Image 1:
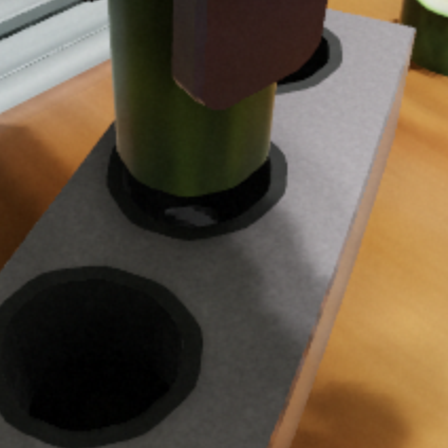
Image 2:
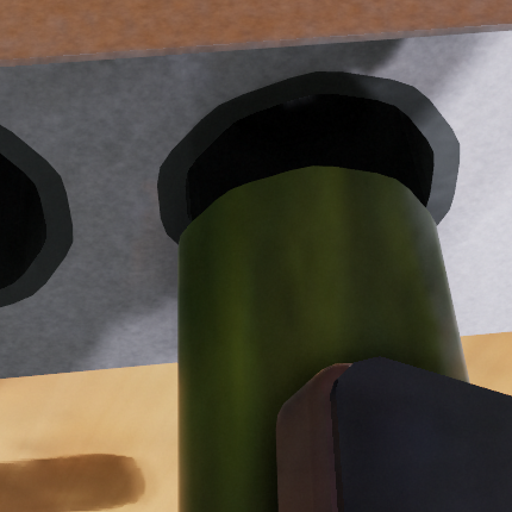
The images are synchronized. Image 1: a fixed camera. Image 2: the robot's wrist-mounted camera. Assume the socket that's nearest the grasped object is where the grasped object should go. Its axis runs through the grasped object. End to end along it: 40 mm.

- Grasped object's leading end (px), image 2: (310, 255)
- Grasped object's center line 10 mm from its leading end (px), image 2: (318, 336)
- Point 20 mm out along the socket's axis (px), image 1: (196, 84)
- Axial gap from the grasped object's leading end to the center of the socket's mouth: 9.4 mm
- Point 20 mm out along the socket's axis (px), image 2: (340, 337)

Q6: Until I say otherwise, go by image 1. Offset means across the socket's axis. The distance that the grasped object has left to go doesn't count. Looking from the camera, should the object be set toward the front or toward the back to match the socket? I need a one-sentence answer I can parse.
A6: It should be set toward the back.

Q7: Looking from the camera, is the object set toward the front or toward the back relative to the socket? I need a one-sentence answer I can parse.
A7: It is set toward the front.
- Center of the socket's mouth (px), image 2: (313, 189)
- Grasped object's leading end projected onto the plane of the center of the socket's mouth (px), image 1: (192, 176)

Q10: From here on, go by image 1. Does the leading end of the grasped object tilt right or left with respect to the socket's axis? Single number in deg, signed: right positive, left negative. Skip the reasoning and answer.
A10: -0.6
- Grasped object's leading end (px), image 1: (192, 137)
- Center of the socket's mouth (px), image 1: (196, 170)

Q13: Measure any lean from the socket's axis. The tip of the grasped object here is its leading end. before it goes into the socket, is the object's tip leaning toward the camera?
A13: no
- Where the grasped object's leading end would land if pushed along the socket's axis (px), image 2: (298, 190)
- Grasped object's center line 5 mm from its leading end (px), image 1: (193, 116)
